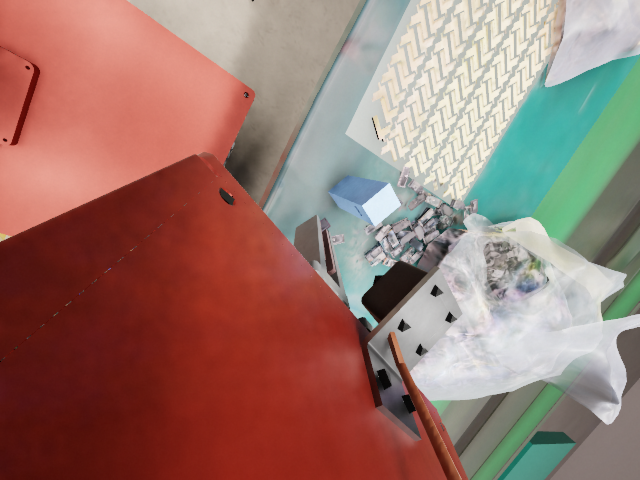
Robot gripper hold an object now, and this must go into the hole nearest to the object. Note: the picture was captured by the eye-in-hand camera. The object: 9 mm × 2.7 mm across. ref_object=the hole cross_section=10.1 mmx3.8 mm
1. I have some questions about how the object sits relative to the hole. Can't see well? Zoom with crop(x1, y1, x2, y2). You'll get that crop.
crop(280, 160, 380, 260)
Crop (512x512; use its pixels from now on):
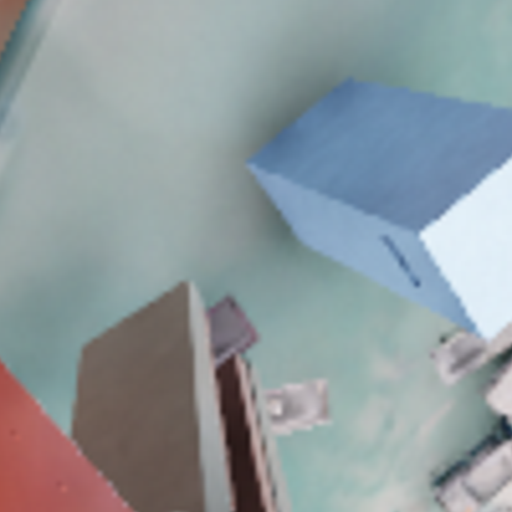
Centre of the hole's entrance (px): (400, 260)
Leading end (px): (246, 316)
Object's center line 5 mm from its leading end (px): (221, 336)
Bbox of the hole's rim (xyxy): [379, 232, 422, 287]
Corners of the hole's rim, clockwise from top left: (379, 232), (390, 237), (422, 287), (411, 281)
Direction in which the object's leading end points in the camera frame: [0.78, -0.62, 0.00]
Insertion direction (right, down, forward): [0.77, -0.64, 0.03]
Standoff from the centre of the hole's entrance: 23.9 mm
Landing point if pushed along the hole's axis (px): (363, 218)

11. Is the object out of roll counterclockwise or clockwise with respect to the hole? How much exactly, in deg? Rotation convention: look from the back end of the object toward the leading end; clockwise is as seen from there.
Unclear from this view: probably between 47° clockwise and 5° clockwise. A closer look or another angle would help.

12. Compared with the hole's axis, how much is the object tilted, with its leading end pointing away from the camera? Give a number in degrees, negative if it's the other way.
-1

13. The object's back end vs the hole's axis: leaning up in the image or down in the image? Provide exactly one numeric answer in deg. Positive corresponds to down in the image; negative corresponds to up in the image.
-1

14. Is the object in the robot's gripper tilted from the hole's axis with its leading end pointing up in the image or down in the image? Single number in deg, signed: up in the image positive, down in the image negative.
-1

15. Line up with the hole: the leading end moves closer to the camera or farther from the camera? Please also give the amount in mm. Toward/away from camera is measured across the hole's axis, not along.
Unclear from this view: probably between 14.0 mm closer and 1.0 mm farther. I'd look again from closer, or from another side.

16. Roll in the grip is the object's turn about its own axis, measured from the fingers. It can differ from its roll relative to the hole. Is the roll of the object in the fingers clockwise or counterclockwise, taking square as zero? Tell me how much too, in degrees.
Hard to tell from this view: probably between 45° clockwise and 3° clockwise. I'd look again from closer, or from another side.
